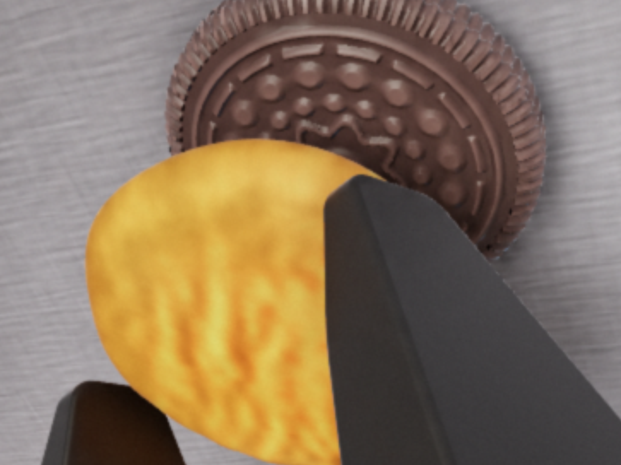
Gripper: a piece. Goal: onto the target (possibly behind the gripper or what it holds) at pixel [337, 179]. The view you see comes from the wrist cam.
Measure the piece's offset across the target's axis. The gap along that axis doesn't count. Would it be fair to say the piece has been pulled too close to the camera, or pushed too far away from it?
pushed
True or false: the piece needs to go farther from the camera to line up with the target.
False
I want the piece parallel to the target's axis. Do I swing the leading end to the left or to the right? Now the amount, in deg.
1 degree left
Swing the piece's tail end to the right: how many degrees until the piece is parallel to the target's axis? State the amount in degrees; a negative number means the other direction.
1
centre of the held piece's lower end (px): [293, 301]
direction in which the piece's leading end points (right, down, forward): [0.26, -0.62, 0.74]
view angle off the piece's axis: 47 degrees
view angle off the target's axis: 40 degrees
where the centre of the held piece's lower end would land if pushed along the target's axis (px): [326, 211]
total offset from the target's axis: 5.1 mm
